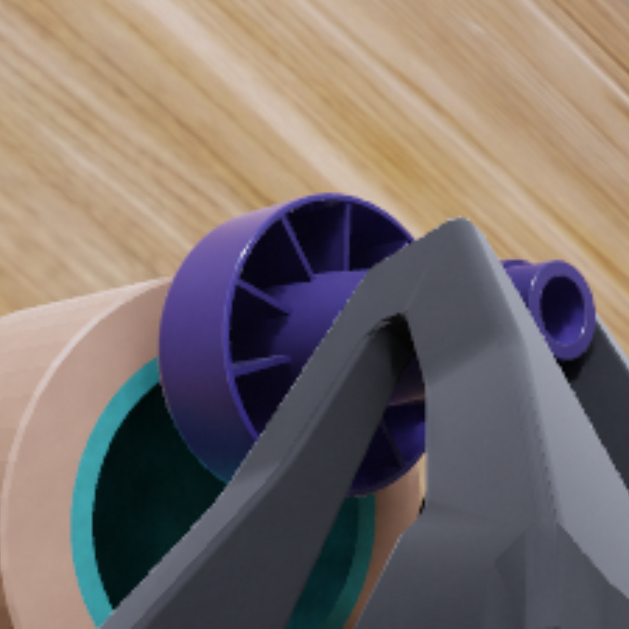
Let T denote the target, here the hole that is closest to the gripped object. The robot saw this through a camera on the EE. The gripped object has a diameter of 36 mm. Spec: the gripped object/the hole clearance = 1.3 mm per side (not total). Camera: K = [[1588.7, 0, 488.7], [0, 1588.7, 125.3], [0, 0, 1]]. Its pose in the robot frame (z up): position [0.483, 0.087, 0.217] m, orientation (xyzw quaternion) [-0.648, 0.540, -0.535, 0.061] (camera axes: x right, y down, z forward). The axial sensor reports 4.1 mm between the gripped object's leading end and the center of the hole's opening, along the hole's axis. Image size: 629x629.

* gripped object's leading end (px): (266, 354)
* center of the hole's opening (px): (234, 514)
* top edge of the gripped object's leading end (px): (257, 218)
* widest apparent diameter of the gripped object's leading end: 276 px
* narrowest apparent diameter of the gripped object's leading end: 217 px
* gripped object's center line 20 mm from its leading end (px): (372, 338)
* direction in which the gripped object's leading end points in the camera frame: [-0.72, 0.19, 0.67]
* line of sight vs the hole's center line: 33 deg
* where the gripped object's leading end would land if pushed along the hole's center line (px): (247, 356)
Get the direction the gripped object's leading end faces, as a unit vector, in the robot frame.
[0.50, 0.14, -0.86]
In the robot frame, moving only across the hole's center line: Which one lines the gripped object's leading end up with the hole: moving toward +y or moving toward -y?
-y
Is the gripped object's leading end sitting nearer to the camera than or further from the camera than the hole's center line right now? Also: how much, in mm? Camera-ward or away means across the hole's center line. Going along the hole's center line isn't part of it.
3 mm further
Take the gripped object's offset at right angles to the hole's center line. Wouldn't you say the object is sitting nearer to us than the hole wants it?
No
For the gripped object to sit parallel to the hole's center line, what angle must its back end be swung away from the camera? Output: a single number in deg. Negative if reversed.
-4
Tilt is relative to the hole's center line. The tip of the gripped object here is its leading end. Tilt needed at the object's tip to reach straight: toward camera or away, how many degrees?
Away, 4°
